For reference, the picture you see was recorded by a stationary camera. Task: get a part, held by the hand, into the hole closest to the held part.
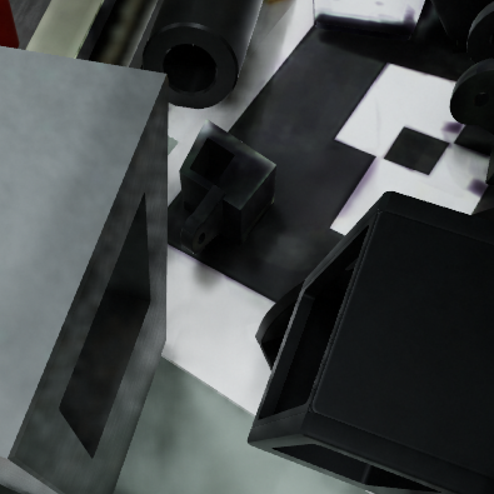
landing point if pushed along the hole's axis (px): (127, 291)

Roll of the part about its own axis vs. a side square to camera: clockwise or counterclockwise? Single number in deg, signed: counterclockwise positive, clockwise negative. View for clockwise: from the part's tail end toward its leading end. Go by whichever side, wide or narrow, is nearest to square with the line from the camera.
-18

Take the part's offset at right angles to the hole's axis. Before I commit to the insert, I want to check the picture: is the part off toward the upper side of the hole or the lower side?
It's off toward the upper side in the picture.

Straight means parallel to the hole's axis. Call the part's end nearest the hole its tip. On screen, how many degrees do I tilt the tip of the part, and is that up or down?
5°, down
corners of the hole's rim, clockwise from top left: (145, 189), (150, 301), (92, 459), (58, 408)
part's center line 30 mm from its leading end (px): (451, 390)
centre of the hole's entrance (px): (115, 342)
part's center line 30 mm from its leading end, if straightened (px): (461, 380)
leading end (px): (303, 337)

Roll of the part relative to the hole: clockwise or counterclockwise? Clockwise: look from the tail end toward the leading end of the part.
counterclockwise

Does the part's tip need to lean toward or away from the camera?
It needs to lean away from the camera.

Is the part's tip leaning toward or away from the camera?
It's leaning toward the camera.
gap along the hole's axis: 38.2 mm
